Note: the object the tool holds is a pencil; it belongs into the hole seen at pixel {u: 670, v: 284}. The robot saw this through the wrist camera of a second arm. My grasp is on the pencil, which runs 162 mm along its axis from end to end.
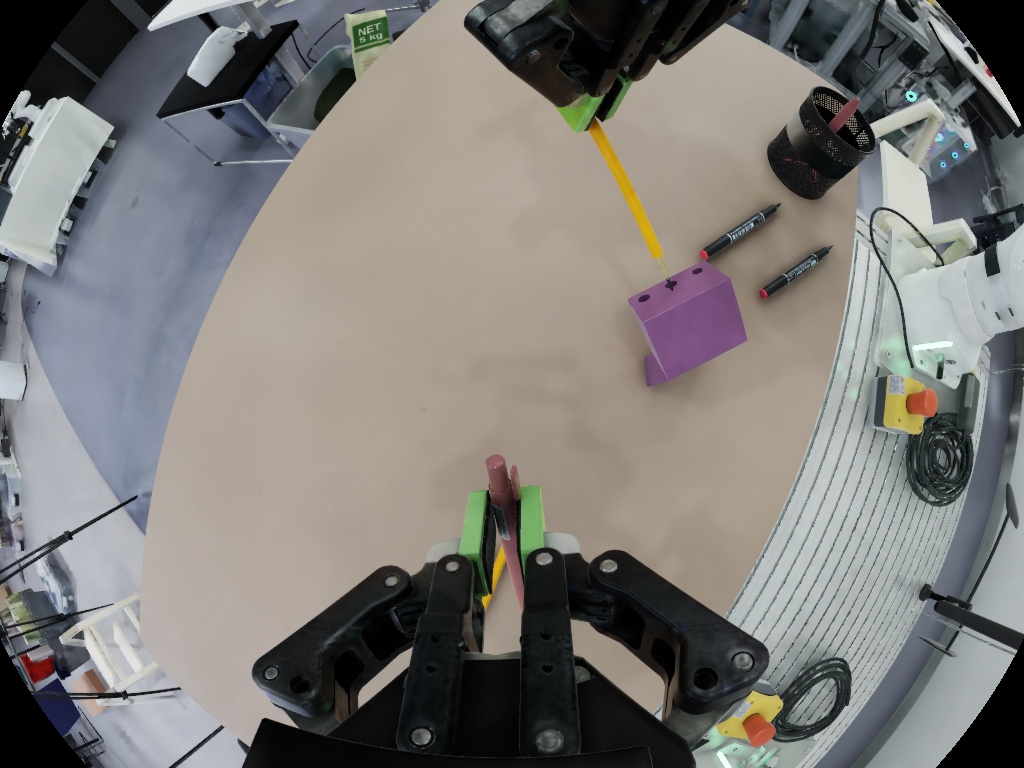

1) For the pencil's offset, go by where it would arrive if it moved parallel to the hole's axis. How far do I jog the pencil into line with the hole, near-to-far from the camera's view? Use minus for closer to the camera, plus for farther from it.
+9.1 mm
